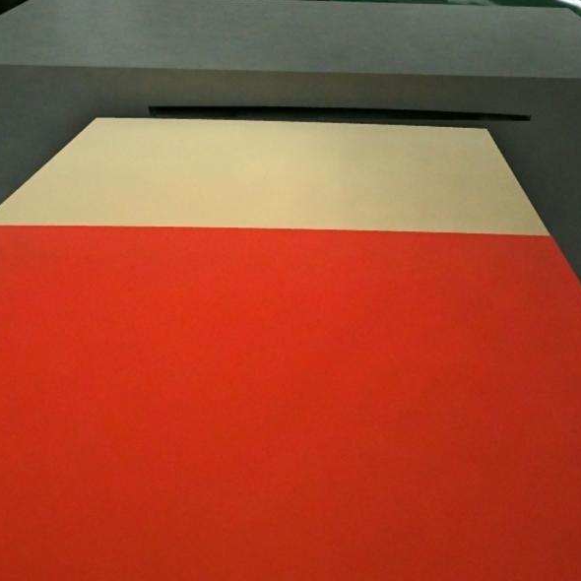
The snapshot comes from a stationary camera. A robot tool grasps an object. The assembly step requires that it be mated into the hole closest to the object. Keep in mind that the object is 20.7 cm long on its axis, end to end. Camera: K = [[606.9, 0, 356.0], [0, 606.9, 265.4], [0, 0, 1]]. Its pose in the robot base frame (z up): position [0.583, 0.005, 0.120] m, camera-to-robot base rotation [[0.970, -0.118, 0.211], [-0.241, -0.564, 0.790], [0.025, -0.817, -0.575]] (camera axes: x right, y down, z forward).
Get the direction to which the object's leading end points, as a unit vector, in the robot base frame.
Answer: [0.23, 0.97, -0.07]
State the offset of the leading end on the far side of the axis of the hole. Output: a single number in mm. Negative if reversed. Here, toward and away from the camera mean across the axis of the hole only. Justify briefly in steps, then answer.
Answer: Leading end at [293, 123], hole at [342, 112]
Gap along the axis ≈ 4.7 mm
Pushed straight in, it lands at [294, 113]
Its miss has a component of 5.2 px further from the camera
Scale that way ≈ 5.32 px/mm
Offset = 5.2 / 5.32 = 1.0 mm
Final answer: 1.0
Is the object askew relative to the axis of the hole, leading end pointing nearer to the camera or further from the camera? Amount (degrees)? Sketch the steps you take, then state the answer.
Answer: Leading end at [293, 123]
50 mm back along its center line: [254, 276]
If it were straight, that would be at [264, 304]
The difference has a component of 26.5 px nearer to the camera
At about 7.54 px/mm, that's 26.5 / 7.54 = 3.5 mm
Its rear end leans asin(3.5 / 50) = 4° that way, so its leading end points further from the camera
Final answer: 4 deg further
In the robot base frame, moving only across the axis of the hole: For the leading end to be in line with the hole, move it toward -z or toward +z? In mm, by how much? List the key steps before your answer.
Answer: Move to the right ≈ 8.5 mm, along [0.97, -0.22, -0.08]
Move further from the camera ≈ -1.0 mm, along [-0.08, 0.02, -1.00]
z: 8.5 × -0.08 + -1.0 × -1.0 = 0.3 mm
Final answer: 0.3 mm +z
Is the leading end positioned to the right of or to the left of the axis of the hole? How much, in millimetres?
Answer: 8.5 mm left
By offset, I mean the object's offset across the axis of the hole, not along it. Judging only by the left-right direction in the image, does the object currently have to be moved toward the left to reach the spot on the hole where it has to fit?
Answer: No
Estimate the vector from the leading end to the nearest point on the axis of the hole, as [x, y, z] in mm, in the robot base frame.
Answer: [8.3, -1.9, 0.3]
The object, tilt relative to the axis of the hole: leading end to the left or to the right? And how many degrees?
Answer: 1 deg right
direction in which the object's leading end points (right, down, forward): [-0.01, -0.52, 0.86]
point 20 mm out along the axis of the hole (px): [342, 161]
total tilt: 4 deg
